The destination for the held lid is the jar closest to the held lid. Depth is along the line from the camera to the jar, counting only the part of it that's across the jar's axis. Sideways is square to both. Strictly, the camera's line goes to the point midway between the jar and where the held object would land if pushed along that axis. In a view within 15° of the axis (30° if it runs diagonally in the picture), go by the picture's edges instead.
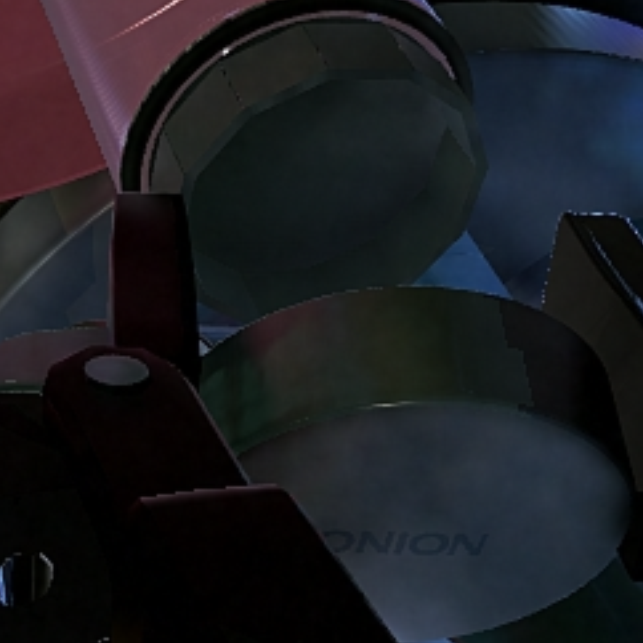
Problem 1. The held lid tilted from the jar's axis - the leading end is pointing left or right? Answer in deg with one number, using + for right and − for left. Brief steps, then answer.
Leading end at [383, 426]
10 mm back along its center line: [395, 514]
If it were straight, that would be at [423, 503]
The difference has a component of 29.9 px left
At about 10.75 px/mm, that's 29.9 / 10.75 = 2.8 mm
Its tail end leans asin(2.8 / 10) = 16° that way, so its leading end points right
=> 16
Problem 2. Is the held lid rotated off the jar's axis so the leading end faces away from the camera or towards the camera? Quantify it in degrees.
Towards, 1°
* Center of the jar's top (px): [330, 205]
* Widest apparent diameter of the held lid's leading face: 449 px
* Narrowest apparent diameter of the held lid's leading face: 255 px
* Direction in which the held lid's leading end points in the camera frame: [-0.02, -0.76, 0.65]
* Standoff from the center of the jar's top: 31.0 mm
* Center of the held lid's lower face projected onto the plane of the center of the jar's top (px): [281, 227]
